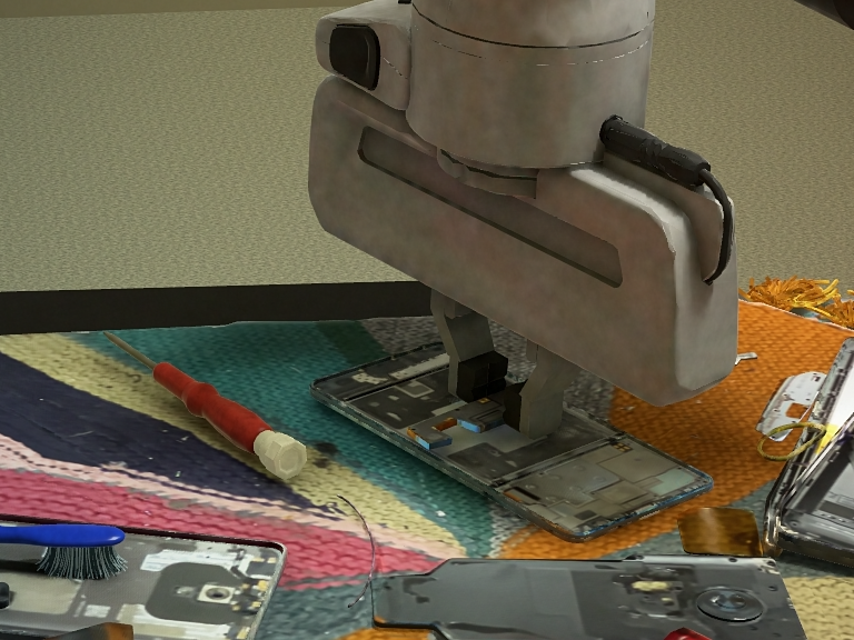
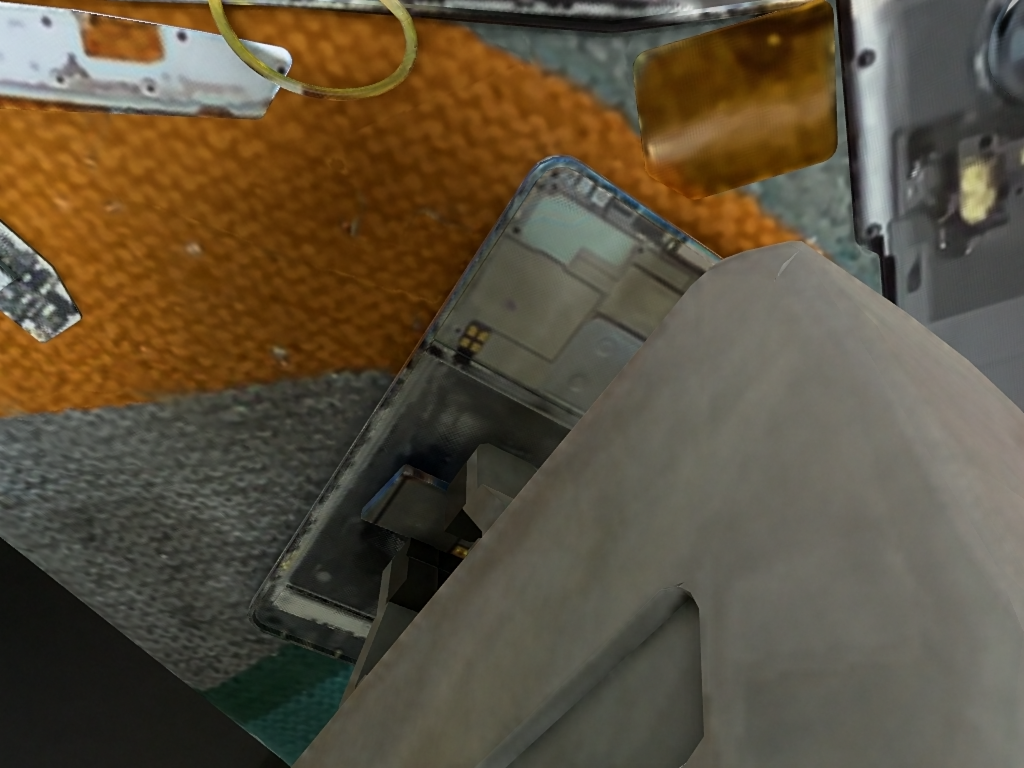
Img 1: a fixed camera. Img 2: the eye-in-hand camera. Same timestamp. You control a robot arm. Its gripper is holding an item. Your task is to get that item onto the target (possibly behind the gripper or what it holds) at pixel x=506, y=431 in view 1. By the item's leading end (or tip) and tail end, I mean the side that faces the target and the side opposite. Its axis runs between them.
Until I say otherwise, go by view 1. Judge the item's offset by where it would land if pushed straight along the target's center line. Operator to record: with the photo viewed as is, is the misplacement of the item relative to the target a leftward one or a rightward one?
Leftward
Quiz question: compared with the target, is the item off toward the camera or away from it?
Away from it
